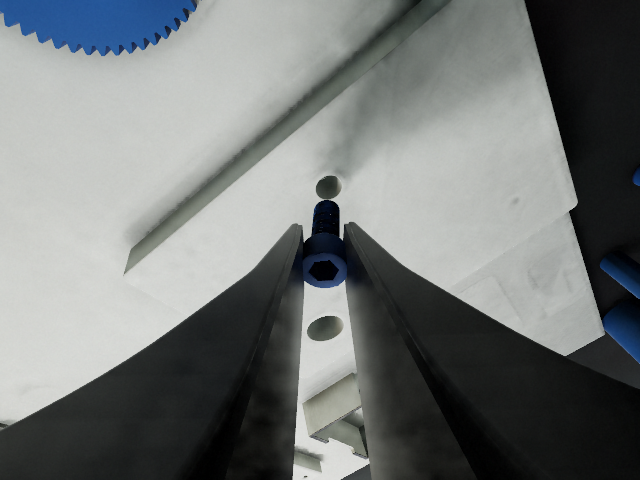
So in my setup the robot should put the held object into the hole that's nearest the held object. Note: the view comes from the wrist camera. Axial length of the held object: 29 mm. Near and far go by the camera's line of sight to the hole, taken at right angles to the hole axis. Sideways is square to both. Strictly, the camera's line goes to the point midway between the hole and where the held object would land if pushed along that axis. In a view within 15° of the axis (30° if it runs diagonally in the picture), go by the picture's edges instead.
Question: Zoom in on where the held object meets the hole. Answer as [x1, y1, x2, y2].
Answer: [260, 150, 400, 290]
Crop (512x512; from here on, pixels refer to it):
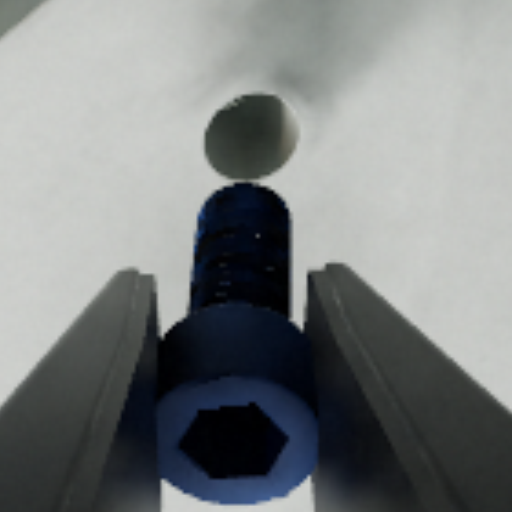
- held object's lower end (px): (244, 220)
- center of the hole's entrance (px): (252, 138)
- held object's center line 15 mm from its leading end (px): (239, 325)
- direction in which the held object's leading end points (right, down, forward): [0.04, -0.61, 0.79]
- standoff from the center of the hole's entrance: 11 mm
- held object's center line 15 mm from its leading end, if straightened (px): (290, 323)
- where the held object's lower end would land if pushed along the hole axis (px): (217, 158)
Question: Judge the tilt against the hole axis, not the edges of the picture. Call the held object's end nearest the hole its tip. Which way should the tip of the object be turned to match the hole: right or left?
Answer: Left
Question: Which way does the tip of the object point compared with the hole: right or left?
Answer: Right
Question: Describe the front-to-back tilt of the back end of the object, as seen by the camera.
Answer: Leaning toward the camera
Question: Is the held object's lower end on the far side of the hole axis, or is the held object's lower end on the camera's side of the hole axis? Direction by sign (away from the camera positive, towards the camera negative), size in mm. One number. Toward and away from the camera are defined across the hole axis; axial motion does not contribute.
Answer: 0
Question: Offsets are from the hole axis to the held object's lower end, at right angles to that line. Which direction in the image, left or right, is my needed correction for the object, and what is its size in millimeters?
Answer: Right, 4 mm
